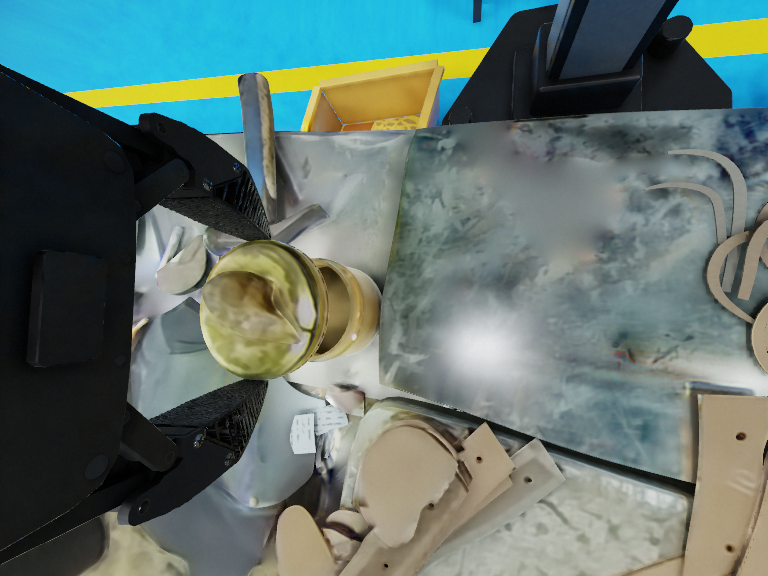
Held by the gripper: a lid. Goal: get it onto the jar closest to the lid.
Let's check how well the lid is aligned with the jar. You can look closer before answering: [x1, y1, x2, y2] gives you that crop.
[200, 210, 420, 430]
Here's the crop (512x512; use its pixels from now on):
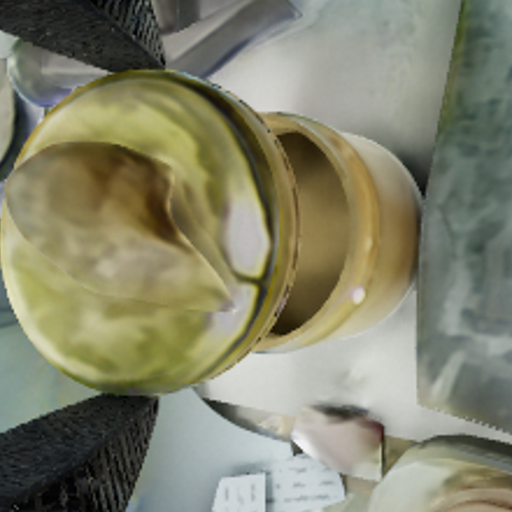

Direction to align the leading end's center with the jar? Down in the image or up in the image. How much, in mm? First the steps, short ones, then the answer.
Leading end at [156, 230], jar at [244, 229]
Gap along the axis ≈ 44.0 mm
Pushed straight on, it lands at [244, 232]
Its miss has a component of 2.7 px down in the image
Scale that way ≈ 3.04 px/mm
Offset = 2.7 / 3.04 = 0.9 mm
=> Up, 0.9 mm

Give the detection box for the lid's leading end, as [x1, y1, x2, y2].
[27, 75, 301, 391]

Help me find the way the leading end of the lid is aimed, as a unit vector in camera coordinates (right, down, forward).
[0.25, 0.07, 0.96]

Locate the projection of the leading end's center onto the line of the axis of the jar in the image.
[156, 226]

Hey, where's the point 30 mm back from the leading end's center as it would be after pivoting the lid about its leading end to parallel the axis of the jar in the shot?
[69, 227]

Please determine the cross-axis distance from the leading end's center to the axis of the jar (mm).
0.9 mm
